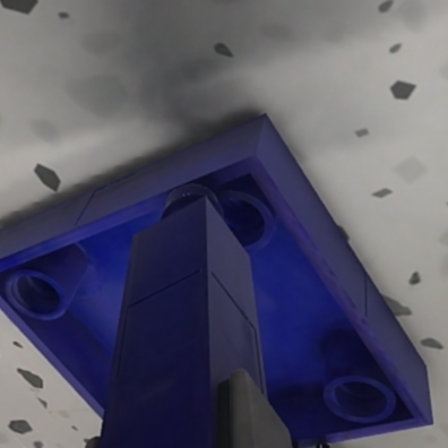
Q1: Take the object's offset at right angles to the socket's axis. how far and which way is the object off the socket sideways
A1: 18.0 mm left

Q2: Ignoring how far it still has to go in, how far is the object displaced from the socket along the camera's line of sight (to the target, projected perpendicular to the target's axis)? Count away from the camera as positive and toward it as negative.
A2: -8.6 mm

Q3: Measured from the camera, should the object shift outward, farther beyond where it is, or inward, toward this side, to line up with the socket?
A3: Outward

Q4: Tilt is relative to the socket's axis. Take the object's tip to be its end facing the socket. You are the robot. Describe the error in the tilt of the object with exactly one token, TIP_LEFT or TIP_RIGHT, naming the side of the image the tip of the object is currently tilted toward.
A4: TIP_LEFT

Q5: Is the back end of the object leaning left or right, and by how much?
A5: Right, 10.9°

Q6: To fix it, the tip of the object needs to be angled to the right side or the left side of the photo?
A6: It needs to be angled to the right side.

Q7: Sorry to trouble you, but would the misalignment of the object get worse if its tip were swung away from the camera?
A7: Yes
